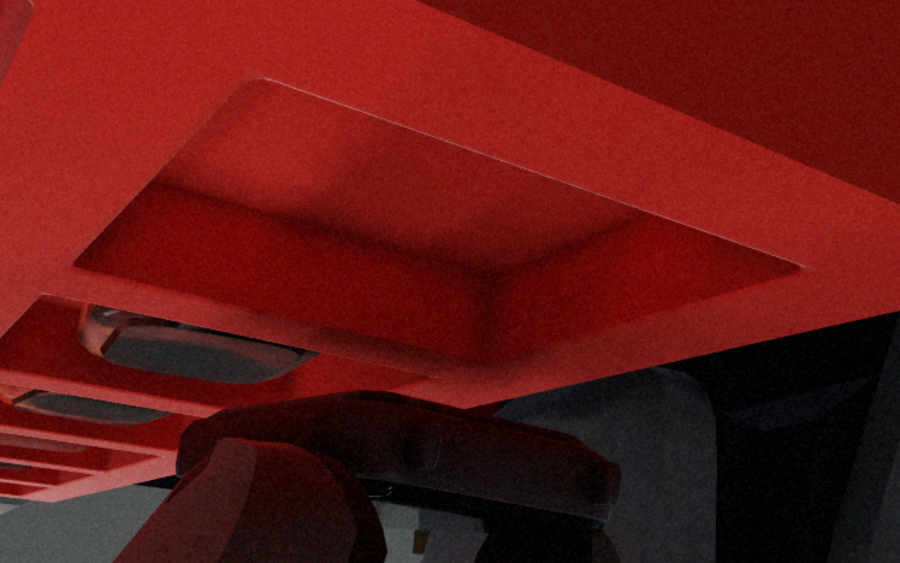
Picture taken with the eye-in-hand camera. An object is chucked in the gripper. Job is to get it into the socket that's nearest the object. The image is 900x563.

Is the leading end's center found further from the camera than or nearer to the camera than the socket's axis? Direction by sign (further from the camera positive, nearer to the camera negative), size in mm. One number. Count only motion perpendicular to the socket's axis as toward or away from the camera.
22.0
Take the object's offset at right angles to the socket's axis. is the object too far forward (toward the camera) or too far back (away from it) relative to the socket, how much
too far back, 22.0 mm
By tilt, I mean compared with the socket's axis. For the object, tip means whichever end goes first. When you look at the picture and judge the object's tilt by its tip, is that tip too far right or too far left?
The tip is too far right.
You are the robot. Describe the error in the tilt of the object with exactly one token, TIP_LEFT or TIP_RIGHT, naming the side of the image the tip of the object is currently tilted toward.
TIP_RIGHT
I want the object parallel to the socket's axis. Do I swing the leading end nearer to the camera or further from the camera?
Further
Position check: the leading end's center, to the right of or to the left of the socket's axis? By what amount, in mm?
0.4 mm left
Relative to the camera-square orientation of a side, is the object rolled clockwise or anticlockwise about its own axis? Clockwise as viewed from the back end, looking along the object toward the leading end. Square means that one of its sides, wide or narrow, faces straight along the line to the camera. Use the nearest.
Clockwise
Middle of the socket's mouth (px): [409, 270]
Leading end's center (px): [391, 417]
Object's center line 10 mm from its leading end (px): [379, 508]
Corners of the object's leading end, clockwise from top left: [201, 403], [370, 375], [607, 433], [406, 445]
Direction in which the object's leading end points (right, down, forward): [0.12, -0.97, 0.23]
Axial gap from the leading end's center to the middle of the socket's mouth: 10.2 mm
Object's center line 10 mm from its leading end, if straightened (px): [383, 508]
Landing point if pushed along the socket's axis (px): [400, 328]
